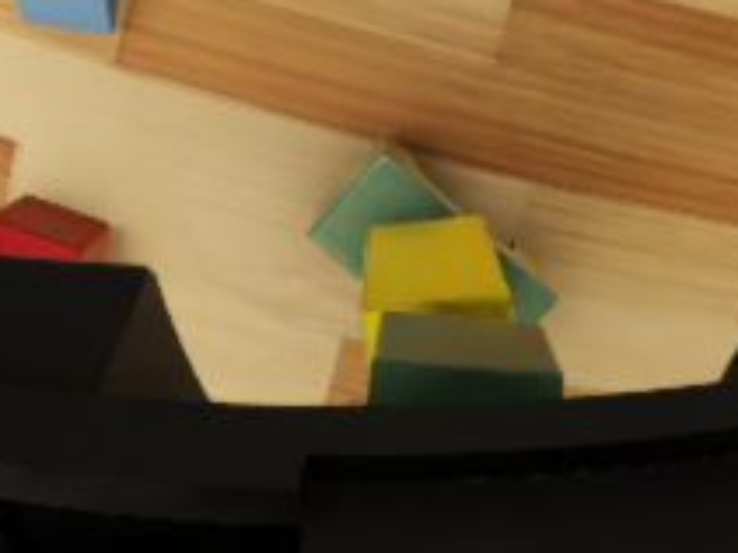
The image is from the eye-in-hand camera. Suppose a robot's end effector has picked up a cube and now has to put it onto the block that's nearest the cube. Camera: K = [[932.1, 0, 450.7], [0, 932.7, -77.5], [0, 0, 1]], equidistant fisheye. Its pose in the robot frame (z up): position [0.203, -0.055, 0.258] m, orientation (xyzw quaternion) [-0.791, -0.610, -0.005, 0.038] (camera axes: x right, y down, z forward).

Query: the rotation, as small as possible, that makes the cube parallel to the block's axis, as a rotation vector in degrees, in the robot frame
[0, 5, 0]

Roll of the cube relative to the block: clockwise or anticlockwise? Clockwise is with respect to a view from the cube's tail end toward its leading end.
clockwise

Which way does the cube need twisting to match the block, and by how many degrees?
Counterclockwise, 12°

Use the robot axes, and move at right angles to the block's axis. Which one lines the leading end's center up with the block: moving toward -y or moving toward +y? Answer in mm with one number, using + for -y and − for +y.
2

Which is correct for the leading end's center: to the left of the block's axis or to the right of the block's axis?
right

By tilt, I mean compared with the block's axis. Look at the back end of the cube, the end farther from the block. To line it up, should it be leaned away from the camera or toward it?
Away

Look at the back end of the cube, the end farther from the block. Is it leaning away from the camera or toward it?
Toward it

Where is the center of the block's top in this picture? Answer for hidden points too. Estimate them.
x=442, y=370

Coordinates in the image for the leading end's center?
x=453, y=389

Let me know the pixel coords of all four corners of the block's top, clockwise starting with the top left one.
x=357, y=310, x=510, y=293, x=523, y=425, x=376, y=441

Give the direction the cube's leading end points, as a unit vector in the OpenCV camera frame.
[-0.03, 0.14, 0.99]

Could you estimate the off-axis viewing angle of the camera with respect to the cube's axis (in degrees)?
21°

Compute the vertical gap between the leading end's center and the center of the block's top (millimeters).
9 mm

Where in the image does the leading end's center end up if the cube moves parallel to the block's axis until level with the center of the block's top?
x=451, y=370

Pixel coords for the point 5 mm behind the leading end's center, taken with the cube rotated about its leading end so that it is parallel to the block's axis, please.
x=455, y=401

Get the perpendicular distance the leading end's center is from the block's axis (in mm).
2 mm
